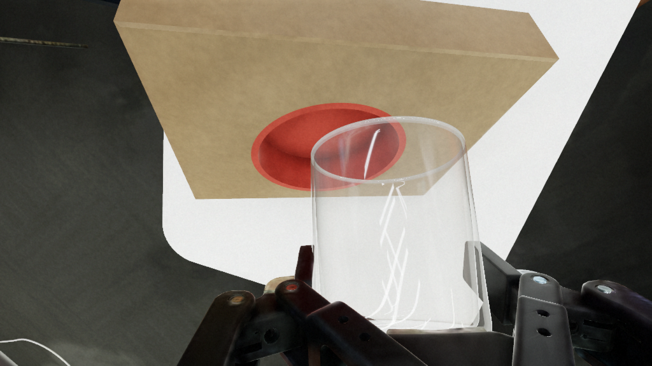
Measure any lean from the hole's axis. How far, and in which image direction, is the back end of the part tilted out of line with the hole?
7° to the left
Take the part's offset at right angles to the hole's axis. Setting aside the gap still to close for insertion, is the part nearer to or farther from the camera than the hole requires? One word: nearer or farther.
nearer
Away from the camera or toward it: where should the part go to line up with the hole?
Away from it
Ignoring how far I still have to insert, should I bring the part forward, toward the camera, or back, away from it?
I should bring it back.
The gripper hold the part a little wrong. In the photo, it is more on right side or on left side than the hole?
Right side
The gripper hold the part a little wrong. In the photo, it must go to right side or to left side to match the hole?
Left side
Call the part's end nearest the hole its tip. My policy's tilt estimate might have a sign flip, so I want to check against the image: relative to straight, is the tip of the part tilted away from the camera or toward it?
The tip is tilted toward the camera.
